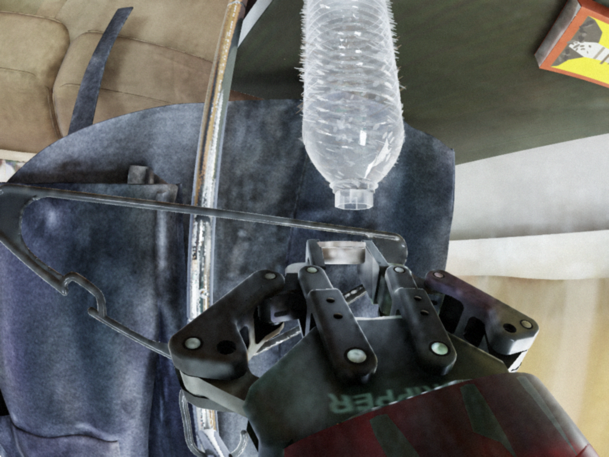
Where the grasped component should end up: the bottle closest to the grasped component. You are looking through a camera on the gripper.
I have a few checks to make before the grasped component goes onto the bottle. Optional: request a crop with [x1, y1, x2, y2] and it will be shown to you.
[300, 160, 410, 270]
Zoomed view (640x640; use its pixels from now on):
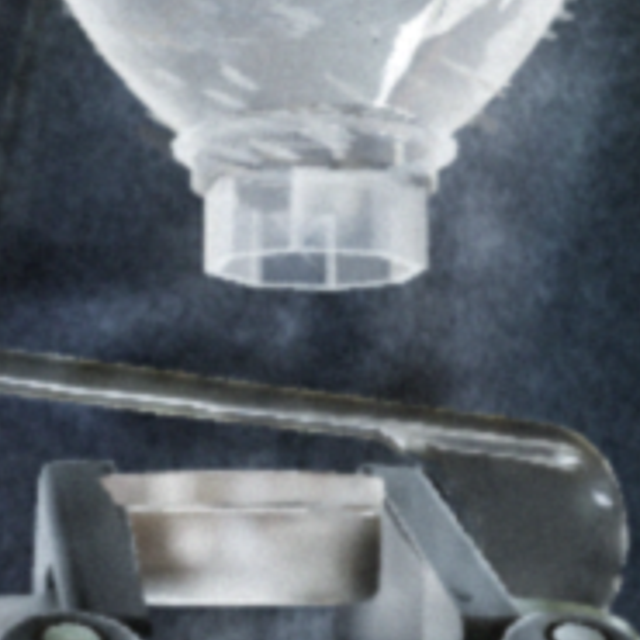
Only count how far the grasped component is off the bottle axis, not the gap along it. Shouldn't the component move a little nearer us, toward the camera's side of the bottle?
No
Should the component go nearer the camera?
No
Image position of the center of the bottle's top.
[314, 269]
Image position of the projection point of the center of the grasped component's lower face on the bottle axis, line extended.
[312, 484]
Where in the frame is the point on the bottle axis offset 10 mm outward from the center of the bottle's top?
[313, 366]
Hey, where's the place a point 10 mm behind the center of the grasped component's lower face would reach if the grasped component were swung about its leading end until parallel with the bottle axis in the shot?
[236, 582]
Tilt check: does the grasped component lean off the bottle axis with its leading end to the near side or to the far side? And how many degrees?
0°
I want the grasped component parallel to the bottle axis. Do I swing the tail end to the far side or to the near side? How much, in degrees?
0°
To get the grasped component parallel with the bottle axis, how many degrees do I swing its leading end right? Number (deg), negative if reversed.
1
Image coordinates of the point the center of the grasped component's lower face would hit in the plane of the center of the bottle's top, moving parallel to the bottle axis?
[242, 259]
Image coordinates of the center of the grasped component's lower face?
[239, 480]
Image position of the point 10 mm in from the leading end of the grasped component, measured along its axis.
[238, 582]
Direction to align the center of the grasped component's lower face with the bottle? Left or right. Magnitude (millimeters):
right, 7.3 mm
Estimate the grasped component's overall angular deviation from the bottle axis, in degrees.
1°
